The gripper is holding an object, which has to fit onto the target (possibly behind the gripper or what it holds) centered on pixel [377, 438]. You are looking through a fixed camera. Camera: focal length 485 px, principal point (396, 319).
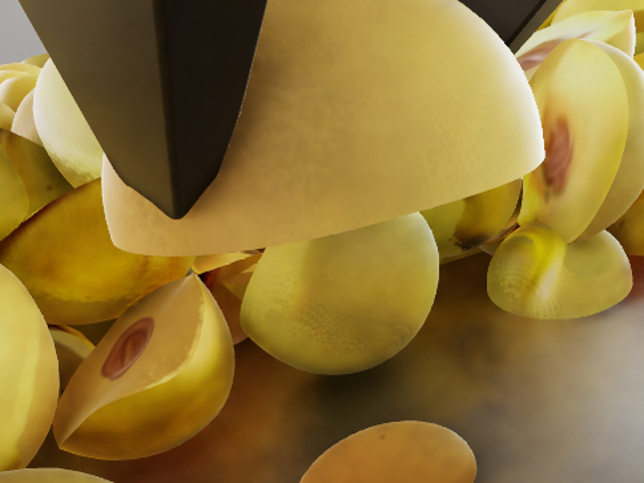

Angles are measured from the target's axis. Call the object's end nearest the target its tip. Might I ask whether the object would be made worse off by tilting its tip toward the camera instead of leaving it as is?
No
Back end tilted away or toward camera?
toward
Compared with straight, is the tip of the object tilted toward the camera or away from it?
The tip is tilted 4° away from the camera.
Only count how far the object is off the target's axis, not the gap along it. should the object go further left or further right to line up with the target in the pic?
further left
